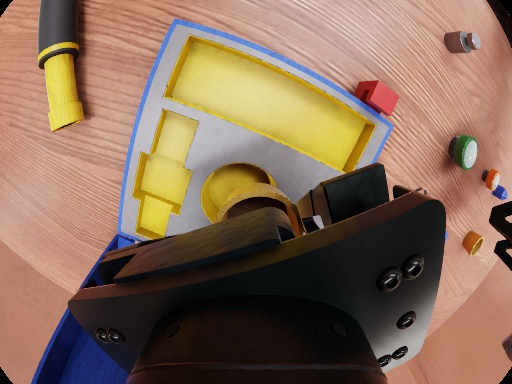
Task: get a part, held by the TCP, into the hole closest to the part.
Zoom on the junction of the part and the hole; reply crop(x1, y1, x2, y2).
crop(130, 90, 330, 290)
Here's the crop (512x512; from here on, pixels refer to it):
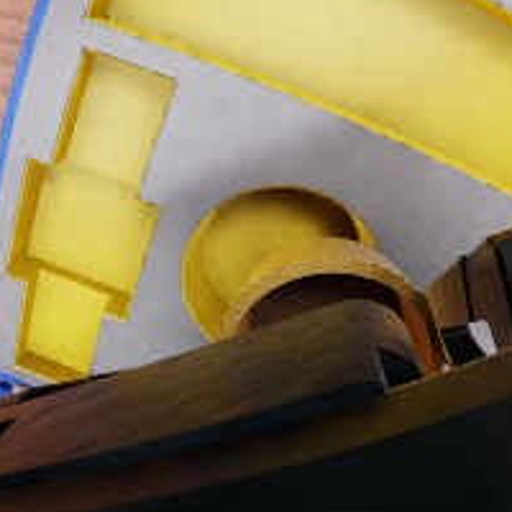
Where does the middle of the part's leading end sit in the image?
(325, 319)
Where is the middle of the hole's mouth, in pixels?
(281, 284)
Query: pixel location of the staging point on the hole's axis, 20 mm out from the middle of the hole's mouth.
(281, 318)
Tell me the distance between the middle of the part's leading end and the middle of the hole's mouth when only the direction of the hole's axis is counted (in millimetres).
6.2 mm
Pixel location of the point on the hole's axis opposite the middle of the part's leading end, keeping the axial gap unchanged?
(281, 294)
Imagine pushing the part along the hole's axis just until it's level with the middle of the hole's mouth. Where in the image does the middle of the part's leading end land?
(324, 308)
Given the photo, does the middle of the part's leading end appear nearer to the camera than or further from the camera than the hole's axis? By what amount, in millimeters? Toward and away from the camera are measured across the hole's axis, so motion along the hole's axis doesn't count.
further, 9.2 mm
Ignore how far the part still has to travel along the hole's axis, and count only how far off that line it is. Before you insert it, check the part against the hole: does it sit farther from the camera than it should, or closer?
Farther
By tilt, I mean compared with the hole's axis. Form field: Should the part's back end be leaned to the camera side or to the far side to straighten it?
The back end should be leaned 3° to the far side.
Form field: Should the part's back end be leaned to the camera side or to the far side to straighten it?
The back end should be leaned 3° to the far side.
